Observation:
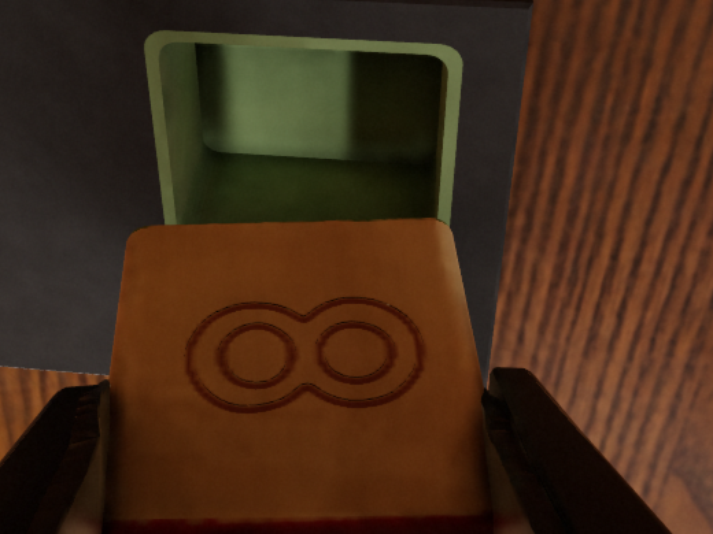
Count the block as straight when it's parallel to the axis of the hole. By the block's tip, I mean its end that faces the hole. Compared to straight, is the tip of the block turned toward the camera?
No
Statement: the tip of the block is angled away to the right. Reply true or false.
false
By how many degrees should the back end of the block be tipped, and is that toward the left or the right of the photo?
8°, toward the left.
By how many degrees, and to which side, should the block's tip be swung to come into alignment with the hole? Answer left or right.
8 degrees, right
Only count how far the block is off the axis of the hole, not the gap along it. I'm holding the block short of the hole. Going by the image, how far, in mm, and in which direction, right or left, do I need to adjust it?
1 mm, left
